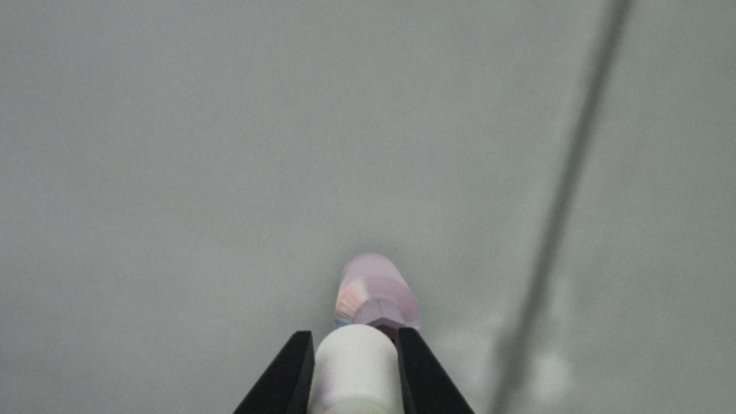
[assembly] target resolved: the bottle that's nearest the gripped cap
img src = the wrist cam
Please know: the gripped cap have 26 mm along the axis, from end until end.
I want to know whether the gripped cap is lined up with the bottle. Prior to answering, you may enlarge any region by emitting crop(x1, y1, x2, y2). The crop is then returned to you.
crop(260, 224, 450, 414)
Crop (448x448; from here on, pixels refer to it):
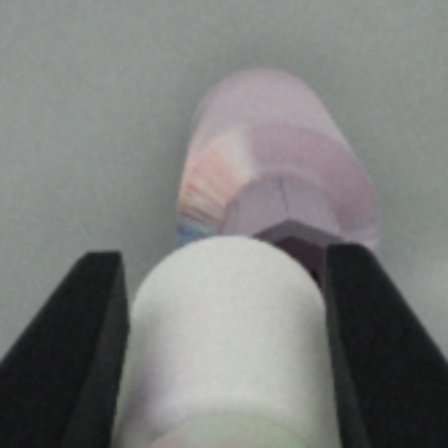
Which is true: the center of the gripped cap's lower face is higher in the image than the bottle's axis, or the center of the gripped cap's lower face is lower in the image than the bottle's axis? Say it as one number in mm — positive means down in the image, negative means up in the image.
2
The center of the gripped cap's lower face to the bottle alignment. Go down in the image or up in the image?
up
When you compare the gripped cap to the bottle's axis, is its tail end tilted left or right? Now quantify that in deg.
left, 1°
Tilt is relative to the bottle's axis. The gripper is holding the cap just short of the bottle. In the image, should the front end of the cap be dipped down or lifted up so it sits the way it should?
down
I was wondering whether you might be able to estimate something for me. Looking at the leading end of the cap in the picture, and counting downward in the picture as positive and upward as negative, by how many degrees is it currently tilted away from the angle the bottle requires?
-12°
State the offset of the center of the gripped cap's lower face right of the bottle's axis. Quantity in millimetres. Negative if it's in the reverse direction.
-6
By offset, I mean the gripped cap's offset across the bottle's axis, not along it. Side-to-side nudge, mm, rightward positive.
6 mm
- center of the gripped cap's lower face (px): (229, 321)
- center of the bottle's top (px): (292, 291)
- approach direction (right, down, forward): [-0.02, -0.01, 1.00]
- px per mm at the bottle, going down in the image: 11.3
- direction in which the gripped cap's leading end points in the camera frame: [-0.01, -0.22, 0.98]
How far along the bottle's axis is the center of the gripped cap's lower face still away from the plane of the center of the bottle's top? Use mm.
Can't tell exactly when looking along the axis: probably 0 to 7 mm. A side view would settle it.
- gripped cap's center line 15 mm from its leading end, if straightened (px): (230, 375)
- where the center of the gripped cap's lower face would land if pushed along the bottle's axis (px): (228, 309)
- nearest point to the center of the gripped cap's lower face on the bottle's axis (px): (294, 302)
